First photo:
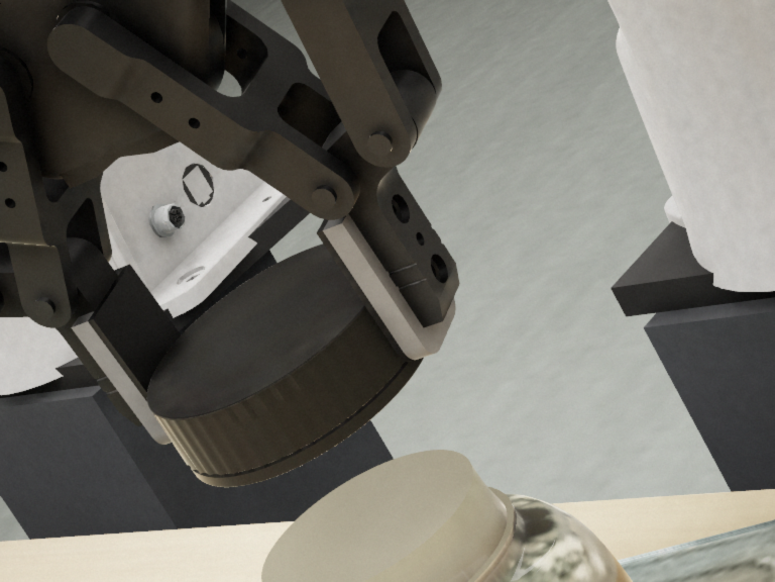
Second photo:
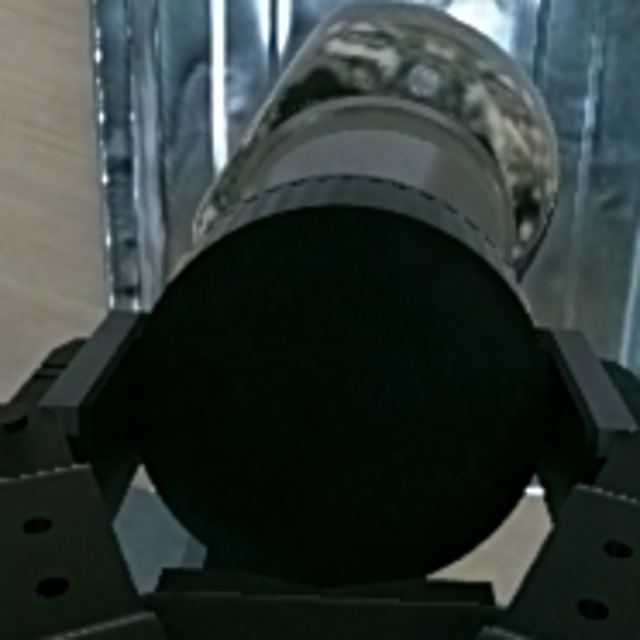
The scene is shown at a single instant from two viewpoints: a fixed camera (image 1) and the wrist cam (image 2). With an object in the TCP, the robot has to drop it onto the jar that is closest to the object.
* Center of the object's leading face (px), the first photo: [311, 392]
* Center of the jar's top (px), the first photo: [366, 522]
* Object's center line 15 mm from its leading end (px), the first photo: [275, 340]
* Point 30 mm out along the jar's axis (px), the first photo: [301, 416]
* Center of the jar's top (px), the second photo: [368, 261]
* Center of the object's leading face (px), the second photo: [344, 356]
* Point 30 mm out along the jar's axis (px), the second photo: [365, 330]
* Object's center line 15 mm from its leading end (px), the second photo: [341, 396]
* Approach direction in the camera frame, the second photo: [0.03, -0.30, 0.95]
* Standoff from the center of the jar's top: 33.6 mm
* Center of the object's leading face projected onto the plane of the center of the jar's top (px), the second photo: [351, 276]
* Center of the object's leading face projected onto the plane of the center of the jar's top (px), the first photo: [382, 510]

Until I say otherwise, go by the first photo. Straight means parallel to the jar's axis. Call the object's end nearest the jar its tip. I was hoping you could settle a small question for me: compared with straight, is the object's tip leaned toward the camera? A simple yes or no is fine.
No
